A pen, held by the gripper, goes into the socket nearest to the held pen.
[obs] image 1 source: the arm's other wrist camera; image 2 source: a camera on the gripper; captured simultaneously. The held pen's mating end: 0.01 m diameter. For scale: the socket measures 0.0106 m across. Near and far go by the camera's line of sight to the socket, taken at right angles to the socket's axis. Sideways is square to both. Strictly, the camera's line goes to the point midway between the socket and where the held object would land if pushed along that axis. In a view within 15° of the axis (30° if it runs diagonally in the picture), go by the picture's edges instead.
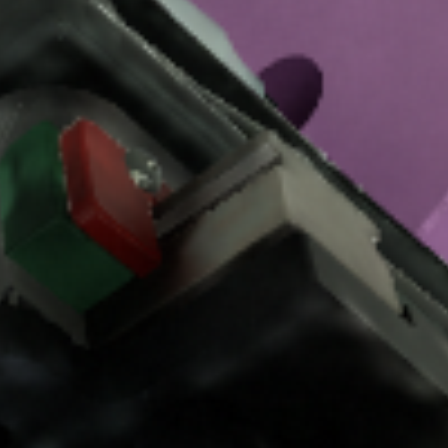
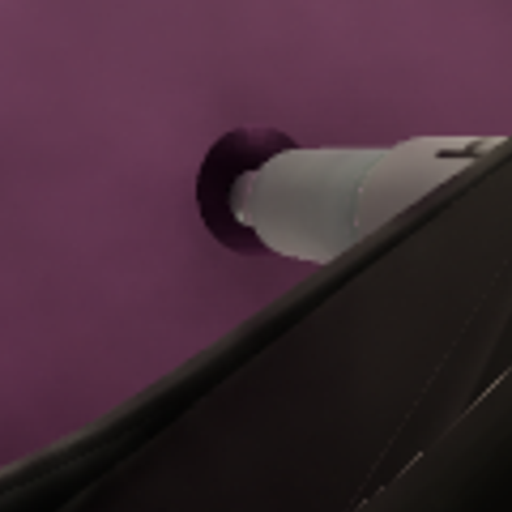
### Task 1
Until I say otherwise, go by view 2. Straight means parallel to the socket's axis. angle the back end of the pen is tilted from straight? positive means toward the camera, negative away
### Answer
+3.7°
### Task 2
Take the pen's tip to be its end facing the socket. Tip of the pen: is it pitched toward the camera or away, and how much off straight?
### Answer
Away, 3.7°
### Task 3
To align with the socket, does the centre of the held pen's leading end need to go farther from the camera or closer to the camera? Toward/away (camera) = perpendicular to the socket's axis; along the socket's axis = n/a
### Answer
Farther
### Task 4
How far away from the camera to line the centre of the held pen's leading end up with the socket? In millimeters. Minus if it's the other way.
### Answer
1.9
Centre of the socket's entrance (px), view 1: (279, 101)
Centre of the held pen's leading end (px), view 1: (270, 116)
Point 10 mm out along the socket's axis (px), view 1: (218, 48)
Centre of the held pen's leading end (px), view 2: (237, 196)
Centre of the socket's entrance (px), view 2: (256, 190)
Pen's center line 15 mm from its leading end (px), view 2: (312, 204)
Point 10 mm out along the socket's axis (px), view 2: (312, 187)
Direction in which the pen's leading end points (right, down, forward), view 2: [-0.33, -0.08, 0.94]
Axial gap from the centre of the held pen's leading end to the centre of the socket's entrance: 0.5 mm
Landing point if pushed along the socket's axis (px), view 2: (235, 196)
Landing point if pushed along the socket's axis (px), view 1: (273, 118)
